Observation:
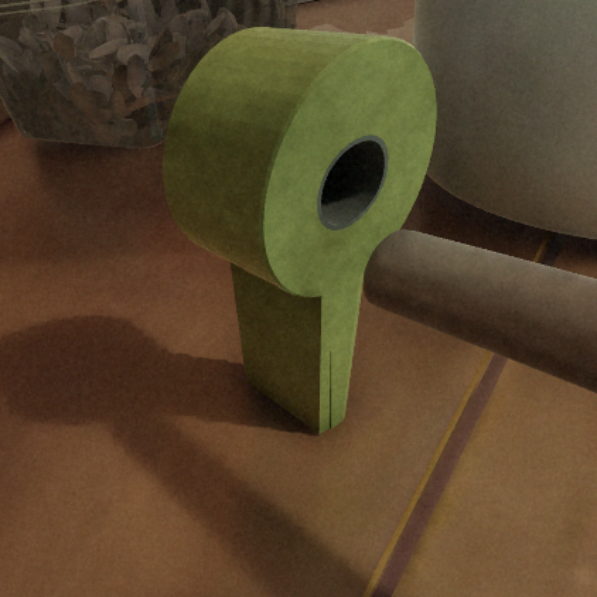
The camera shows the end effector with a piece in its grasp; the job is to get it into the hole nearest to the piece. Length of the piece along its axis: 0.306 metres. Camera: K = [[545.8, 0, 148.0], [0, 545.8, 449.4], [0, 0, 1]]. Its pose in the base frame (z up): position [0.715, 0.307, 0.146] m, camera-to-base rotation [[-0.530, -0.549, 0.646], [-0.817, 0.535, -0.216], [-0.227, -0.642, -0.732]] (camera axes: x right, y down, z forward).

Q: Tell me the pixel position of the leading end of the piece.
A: (378, 264)
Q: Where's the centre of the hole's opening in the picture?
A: (353, 184)
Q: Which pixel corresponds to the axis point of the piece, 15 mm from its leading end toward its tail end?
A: (472, 294)
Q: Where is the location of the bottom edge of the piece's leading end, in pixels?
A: (363, 299)
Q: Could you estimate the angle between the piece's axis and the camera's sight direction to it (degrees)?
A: 60°
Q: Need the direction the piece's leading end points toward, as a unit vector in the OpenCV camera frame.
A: [-0.58, -0.50, 0.65]
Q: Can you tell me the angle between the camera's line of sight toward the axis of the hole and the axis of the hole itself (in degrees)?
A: 53°
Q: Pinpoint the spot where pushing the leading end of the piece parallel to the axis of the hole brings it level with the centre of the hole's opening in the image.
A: (329, 244)
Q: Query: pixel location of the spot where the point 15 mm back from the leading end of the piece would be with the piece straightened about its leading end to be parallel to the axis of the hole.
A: (467, 300)
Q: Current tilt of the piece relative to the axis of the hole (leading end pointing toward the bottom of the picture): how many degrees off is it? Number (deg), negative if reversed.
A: +3
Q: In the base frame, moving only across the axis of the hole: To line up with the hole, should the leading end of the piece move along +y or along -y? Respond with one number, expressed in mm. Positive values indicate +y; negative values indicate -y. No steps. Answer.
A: -5.0
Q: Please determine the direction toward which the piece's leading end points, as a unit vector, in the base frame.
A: [1.00, 0.07, -0.02]
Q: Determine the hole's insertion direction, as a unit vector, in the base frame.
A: [1.00, 0.00, 0.00]
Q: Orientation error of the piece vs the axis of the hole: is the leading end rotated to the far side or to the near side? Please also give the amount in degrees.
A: Near side, 2°
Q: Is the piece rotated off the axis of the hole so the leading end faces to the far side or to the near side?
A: Near side
